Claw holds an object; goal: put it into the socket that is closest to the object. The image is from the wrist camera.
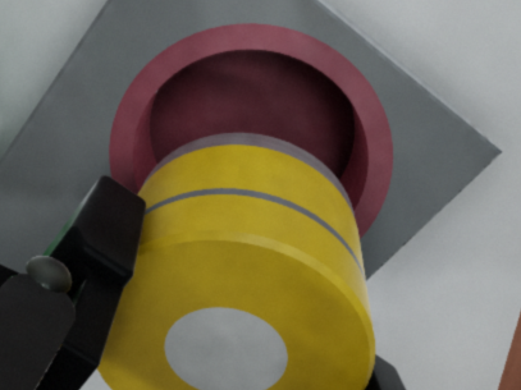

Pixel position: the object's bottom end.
(243, 230)

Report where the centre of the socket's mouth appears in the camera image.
(248, 165)

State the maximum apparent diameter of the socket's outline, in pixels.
235 px

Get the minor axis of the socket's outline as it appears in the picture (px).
216 px

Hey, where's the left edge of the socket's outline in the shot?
(132, 157)

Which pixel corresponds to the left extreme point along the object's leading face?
(135, 219)

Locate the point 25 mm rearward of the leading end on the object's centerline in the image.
(227, 342)

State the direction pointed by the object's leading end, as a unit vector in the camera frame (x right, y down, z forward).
[0.11, -0.45, 0.88]

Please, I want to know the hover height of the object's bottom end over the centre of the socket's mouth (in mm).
7.6 mm

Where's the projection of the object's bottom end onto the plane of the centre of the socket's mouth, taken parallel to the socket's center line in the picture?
(245, 209)

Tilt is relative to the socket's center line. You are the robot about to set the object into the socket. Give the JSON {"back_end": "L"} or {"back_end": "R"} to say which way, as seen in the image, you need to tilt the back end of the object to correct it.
{"back_end": "R"}

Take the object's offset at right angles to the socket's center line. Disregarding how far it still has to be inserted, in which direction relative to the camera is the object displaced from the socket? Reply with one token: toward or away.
away

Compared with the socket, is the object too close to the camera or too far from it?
Too far

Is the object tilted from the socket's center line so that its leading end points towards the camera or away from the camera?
towards

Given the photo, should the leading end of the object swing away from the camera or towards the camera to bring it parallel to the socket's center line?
away
